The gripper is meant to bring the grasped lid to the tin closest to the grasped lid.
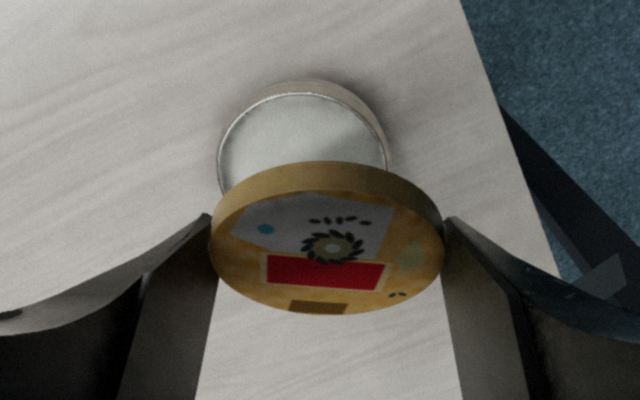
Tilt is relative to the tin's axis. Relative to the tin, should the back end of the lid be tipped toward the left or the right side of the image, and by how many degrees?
Toward the left side, 3 degrees
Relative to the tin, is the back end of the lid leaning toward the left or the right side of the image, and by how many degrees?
Toward the right side, 3 degrees
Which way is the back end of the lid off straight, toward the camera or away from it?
Away from the camera, by 22°.
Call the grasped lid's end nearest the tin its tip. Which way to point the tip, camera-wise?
Away from the camera.
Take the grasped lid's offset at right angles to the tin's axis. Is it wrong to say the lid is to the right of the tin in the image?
No
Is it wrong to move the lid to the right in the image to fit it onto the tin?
Yes
